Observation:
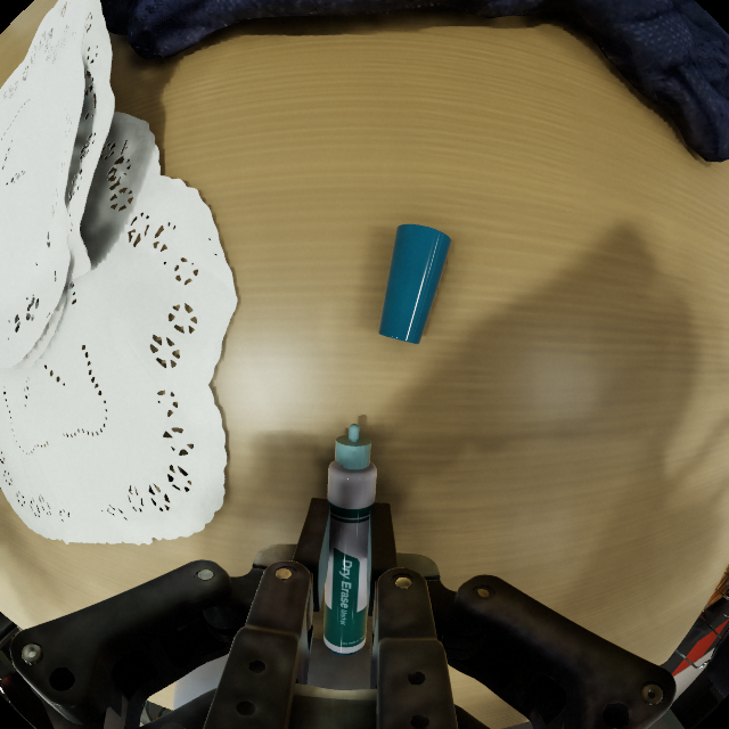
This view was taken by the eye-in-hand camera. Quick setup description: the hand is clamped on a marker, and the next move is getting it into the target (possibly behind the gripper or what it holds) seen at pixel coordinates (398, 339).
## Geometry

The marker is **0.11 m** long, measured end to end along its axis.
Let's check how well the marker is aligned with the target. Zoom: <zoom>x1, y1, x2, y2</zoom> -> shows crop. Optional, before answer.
<zoom>270, 290, 530, 550</zoom>
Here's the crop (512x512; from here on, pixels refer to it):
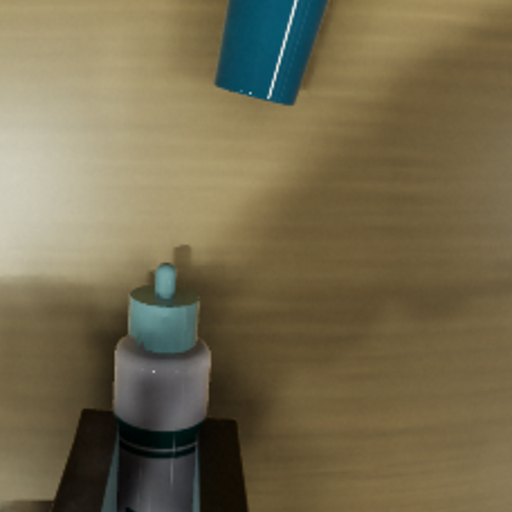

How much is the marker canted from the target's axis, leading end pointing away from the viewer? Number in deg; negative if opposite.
0

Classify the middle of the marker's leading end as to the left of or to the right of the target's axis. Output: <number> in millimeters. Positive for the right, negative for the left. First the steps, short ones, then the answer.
Leading end at (166, 262), target at (253, 96)
Gap along the axis ≈ 30.0 mm
Pushed straight in, it lands at (211, 85)
Its miss has a component of 43.6 px to the left
Scale that way ≈ 6.35 px/mm
Offset = 43.6 / 6.35 = 6.9 mm
Answer: -6.9

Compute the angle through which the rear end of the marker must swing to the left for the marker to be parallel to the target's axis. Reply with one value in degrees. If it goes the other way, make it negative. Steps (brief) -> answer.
Leading end at (166, 262)
50 mm back along its center line: (154, 508)
If it were straight, that would be at (106, 499)
The difference has a component of 48.9 px to the right
At about 5.24 px/mm, that's 48.9 / 5.24 = 9.3 mm
Its rear end leans asin(9.3 / 50) = 11° that way, so its leading end points to the left
Answer: 11
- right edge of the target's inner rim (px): (289, 105)
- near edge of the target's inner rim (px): (254, 97)
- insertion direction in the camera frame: [0.24, -0.96, -0.12]
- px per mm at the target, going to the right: 6.4
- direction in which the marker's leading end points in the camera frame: [0.06, -0.99, -0.10]
